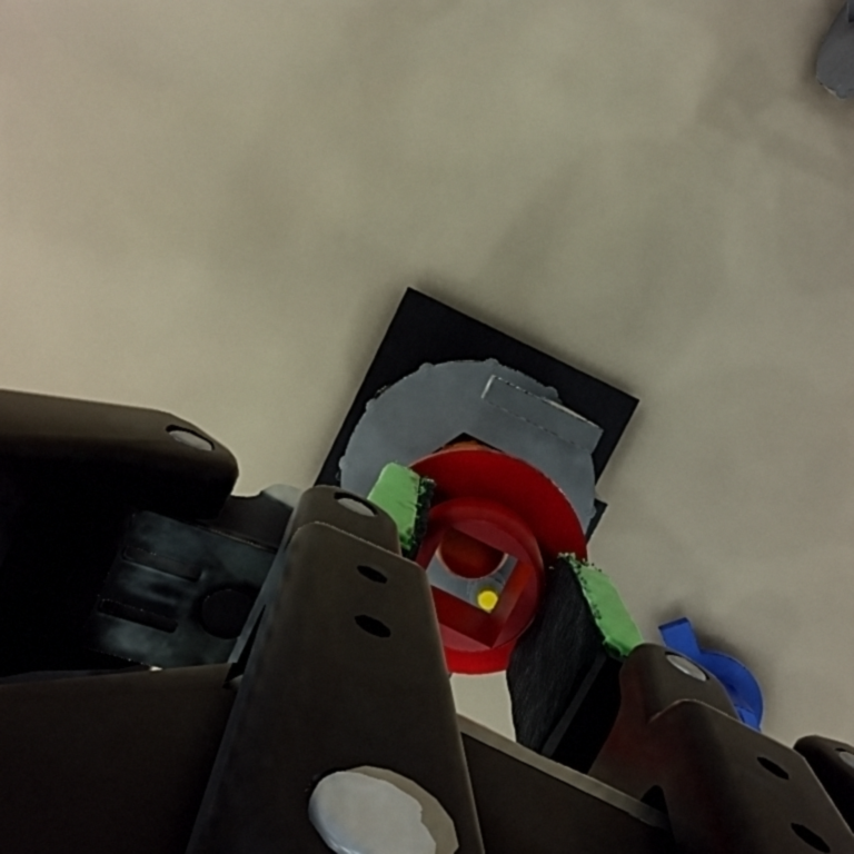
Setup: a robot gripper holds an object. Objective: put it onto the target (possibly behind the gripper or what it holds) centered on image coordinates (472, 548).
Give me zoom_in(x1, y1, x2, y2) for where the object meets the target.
zoom_in(270, 390, 600, 720)
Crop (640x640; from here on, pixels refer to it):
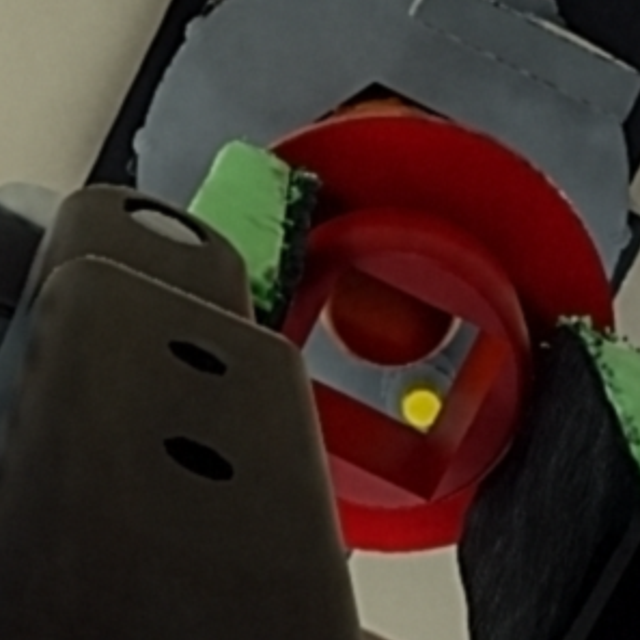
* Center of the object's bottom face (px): (389,326)
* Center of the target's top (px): (391,308)
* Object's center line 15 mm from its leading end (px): (388,379)
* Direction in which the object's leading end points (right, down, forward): [0.06, -0.12, 0.99]
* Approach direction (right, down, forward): [0.03, -0.11, 0.99]
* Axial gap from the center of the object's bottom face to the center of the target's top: 1 mm
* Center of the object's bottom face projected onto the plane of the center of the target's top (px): (389,324)
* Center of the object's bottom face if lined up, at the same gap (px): (391,310)
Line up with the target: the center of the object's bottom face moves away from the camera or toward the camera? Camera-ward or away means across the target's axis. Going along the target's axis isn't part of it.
Toward
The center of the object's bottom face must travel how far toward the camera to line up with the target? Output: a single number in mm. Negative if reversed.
+1
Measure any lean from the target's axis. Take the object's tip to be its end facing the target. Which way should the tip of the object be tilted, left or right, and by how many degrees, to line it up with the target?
Left, 2 degrees
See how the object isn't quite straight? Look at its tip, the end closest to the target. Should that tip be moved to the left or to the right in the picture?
Left
